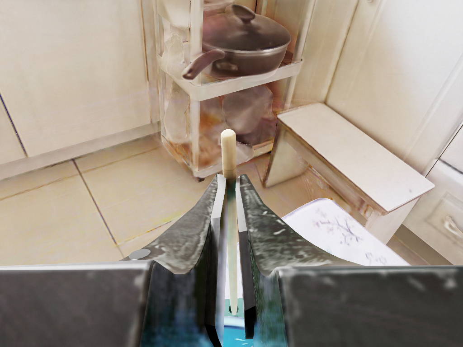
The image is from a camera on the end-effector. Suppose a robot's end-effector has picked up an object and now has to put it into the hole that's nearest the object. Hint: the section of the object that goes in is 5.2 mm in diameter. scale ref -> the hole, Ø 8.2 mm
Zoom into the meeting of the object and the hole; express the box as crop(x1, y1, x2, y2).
crop(210, 247, 310, 347)
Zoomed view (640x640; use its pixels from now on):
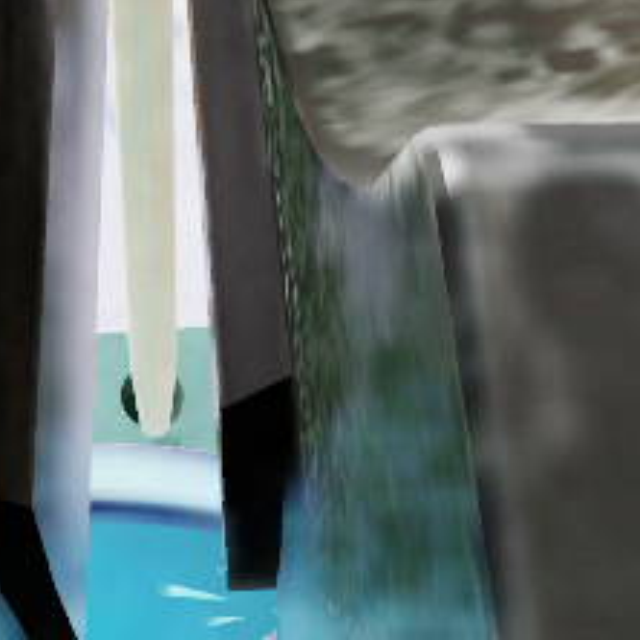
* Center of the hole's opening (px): (152, 396)
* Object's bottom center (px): (155, 424)
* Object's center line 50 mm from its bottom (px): (150, 262)
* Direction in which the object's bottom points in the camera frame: [0.02, 0.67, 0.74]
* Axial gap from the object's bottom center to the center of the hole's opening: 2.1 mm
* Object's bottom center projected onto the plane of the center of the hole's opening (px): (153, 431)

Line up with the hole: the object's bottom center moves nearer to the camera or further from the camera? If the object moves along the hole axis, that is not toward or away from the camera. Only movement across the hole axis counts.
Further

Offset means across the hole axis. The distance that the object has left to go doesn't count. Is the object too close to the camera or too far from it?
Too close

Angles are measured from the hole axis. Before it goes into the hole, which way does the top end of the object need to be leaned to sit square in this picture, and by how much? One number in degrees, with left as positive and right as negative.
-5°

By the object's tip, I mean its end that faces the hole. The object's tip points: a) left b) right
b

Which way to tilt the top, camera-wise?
Away from the camera.

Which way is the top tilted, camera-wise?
Toward the camera.
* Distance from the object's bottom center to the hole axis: 4.5 mm
